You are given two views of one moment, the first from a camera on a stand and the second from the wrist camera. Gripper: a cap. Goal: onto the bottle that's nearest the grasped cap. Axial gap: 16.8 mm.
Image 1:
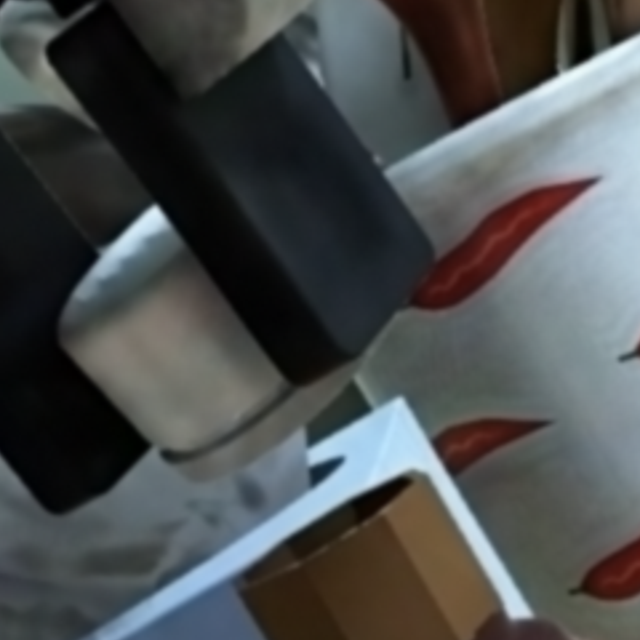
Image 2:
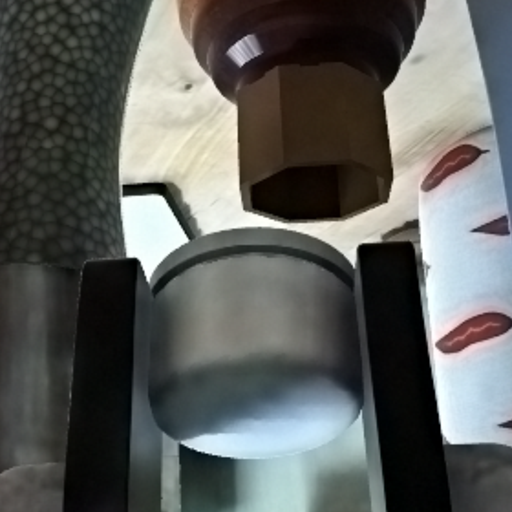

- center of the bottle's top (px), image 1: (327, 528)
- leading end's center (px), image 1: (292, 371)
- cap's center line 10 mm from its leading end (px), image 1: (224, 302)
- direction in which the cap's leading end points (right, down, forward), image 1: [0.61, 0.70, 0.39]
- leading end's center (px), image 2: (253, 295)
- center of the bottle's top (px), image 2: (316, 194)
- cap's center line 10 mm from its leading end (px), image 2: (255, 355)
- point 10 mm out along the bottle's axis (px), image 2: (320, 255)
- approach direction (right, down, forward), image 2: [-0.04, -0.87, 0.49]
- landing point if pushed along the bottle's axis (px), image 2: (249, 187)
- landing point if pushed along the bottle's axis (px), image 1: (377, 513)
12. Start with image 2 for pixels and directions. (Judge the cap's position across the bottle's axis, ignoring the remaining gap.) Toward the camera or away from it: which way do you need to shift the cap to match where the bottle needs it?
Away
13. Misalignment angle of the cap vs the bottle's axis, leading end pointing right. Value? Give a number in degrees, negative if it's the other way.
-1
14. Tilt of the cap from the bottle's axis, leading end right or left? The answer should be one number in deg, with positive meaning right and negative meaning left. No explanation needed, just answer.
-1
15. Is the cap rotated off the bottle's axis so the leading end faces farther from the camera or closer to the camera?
farther
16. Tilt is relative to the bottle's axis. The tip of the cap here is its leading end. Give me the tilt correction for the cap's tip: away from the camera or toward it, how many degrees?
Toward the camera, 20°
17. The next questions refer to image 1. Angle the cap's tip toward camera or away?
toward
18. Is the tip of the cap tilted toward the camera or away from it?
away
